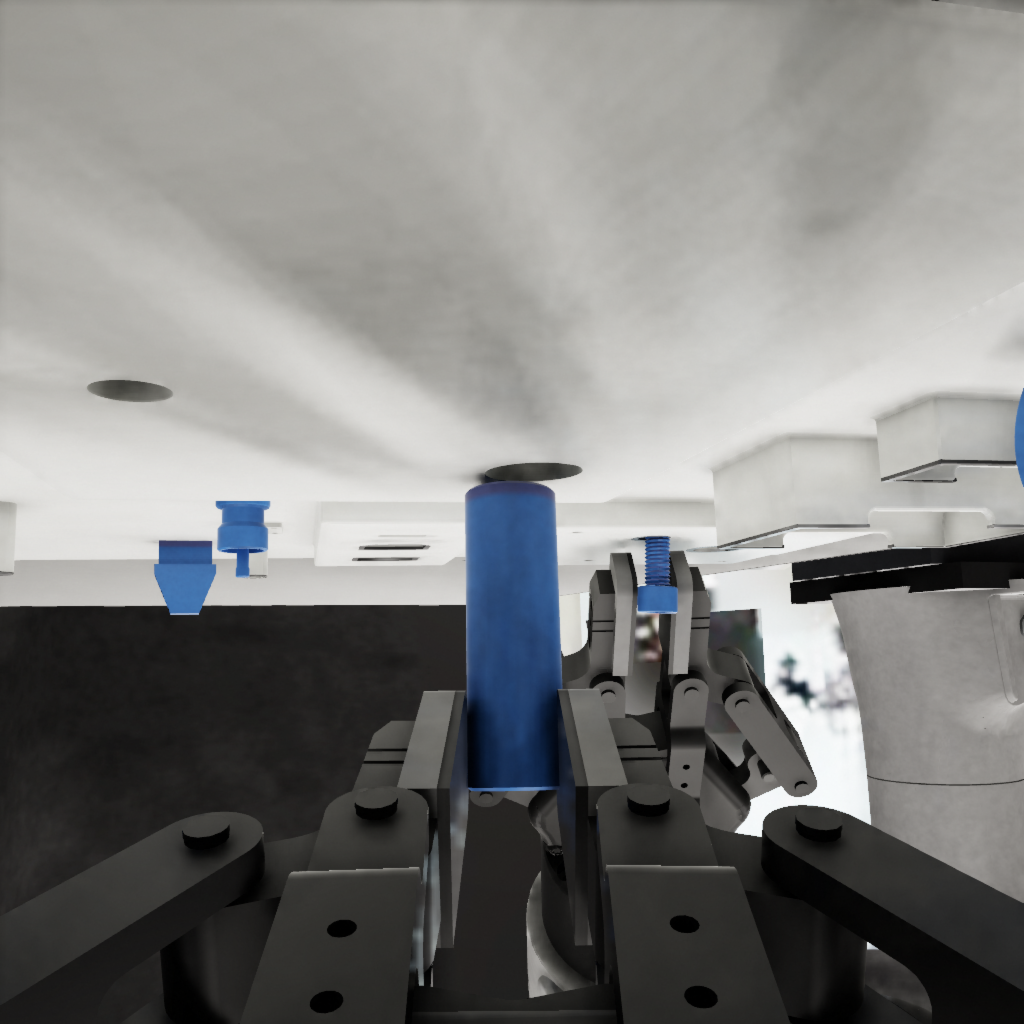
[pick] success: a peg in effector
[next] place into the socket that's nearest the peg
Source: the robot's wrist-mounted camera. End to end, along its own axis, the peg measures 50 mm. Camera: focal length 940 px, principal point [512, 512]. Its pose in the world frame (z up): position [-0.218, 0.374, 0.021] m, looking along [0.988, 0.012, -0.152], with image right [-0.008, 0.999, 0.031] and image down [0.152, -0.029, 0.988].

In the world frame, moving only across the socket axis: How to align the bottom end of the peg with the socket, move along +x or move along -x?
-x
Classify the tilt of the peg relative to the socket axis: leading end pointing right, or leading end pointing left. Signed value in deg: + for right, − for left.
0.6
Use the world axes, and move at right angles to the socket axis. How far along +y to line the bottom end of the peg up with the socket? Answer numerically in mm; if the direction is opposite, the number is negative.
4.2
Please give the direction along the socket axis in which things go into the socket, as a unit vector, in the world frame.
[0.00, 0.00, -1.00]
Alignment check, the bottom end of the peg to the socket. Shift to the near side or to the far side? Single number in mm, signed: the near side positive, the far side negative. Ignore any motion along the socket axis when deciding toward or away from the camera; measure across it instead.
3.1
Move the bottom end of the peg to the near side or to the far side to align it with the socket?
near side
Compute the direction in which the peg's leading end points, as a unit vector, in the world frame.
[0.11, 0.01, -0.99]
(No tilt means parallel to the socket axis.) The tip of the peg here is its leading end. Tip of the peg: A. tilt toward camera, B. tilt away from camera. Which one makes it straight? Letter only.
A
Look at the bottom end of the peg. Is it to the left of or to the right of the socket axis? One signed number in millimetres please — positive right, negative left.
-4.3
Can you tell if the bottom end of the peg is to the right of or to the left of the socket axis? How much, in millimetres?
4.3 mm left
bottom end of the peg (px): [510, 493]
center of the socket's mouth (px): [534, 472]
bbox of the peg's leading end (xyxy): [464, 479, 555, 505]
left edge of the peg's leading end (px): [464, 494]
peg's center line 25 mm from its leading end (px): [512, 634]
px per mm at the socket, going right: 5.8
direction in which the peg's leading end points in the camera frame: [-0.02, -0.97, 0.26]
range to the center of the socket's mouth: 16.3 cm
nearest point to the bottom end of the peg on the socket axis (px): [534, 489]
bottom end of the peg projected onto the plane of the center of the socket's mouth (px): [509, 477]
